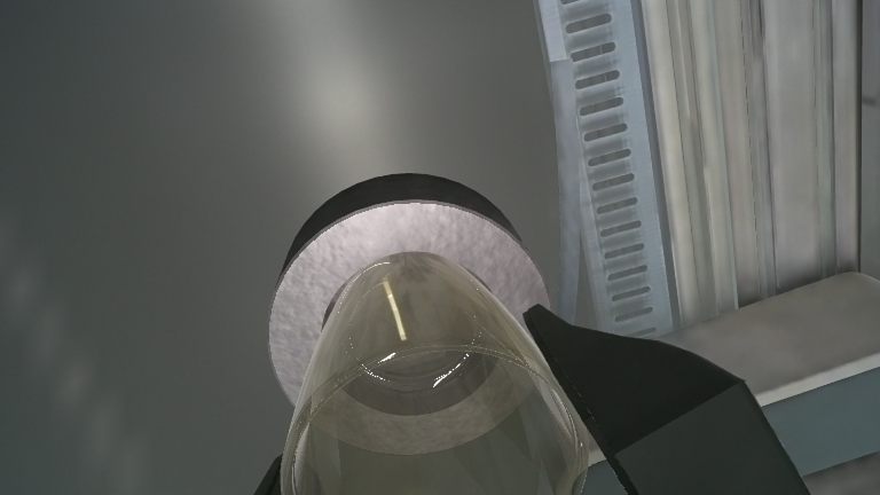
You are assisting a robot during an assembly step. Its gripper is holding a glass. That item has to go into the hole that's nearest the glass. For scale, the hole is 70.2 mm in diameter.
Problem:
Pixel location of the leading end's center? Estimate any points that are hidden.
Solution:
(411, 320)

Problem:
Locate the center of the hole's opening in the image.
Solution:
(413, 338)

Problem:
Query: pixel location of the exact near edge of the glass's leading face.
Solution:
(403, 250)

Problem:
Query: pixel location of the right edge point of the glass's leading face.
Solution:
(486, 310)

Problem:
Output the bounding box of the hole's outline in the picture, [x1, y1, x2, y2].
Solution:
[321, 253, 503, 415]

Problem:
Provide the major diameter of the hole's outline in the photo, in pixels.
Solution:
183 px

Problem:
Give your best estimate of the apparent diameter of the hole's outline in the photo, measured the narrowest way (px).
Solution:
161 px

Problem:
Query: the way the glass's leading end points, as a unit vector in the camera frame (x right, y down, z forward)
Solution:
[-0.12, -0.36, 0.92]

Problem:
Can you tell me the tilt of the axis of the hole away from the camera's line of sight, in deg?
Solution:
29°

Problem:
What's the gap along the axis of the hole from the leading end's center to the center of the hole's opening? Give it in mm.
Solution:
13.8 mm

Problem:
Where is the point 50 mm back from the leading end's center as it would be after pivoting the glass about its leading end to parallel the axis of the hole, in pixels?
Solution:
(421, 402)

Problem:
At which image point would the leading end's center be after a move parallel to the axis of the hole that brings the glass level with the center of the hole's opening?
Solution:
(409, 304)

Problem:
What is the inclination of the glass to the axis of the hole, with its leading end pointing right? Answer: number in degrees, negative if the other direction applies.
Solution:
-1

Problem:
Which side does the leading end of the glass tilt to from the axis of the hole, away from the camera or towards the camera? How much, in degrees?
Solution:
Towards, 1°

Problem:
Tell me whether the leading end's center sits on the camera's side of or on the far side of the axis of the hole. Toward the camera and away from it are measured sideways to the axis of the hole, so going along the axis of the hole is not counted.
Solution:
Camera's side
